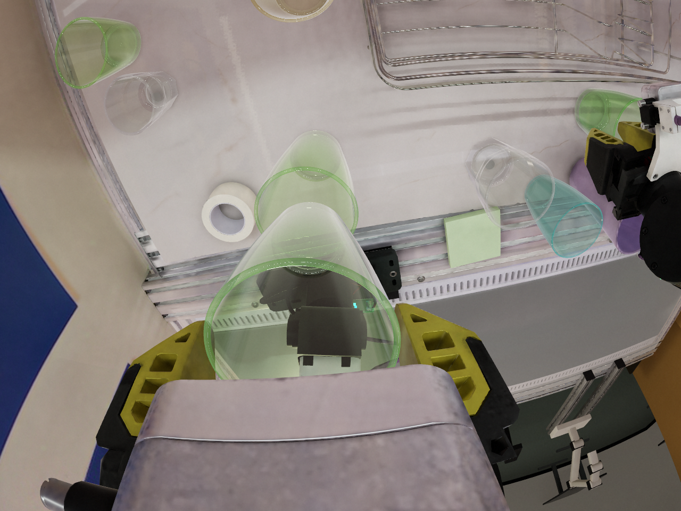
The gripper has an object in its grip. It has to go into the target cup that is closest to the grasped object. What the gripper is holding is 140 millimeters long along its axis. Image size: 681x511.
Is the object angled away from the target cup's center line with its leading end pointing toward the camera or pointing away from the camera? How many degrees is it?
away, 15 degrees

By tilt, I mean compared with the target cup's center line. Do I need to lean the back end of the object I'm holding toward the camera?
No.

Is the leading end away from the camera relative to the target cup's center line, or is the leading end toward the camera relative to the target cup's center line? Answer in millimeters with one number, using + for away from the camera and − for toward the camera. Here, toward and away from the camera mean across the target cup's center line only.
14.3

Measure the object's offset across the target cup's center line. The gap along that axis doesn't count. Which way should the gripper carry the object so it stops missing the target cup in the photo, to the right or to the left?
It should carry it to the left.

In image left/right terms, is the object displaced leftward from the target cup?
No

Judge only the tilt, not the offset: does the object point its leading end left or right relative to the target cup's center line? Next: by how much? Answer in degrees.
left, 1 degree
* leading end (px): (309, 238)
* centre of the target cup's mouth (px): (305, 216)
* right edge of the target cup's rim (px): (354, 223)
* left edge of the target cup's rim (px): (256, 209)
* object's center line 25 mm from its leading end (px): (308, 250)
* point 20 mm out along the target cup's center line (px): (303, 230)
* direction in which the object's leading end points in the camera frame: [-0.06, -0.38, 0.92]
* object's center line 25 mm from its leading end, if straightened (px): (306, 258)
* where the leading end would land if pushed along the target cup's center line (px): (310, 232)
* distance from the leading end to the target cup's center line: 15.3 mm
